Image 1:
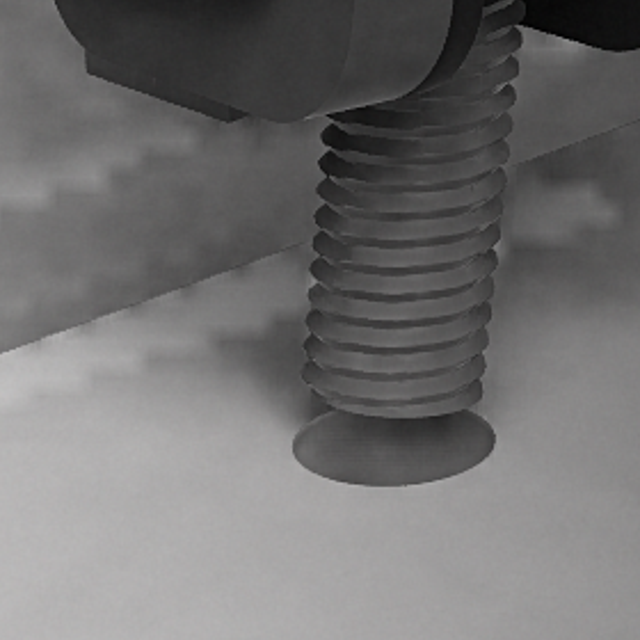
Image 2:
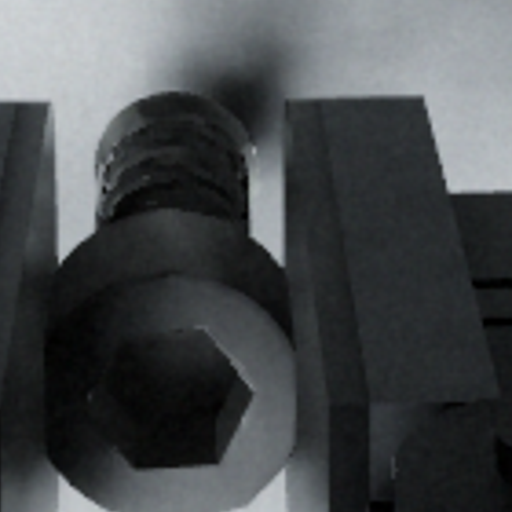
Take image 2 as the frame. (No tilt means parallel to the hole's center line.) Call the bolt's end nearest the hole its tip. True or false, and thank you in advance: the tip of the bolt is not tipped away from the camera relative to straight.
False
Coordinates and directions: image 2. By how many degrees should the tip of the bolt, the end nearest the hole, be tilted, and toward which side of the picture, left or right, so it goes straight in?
6.2° to the right
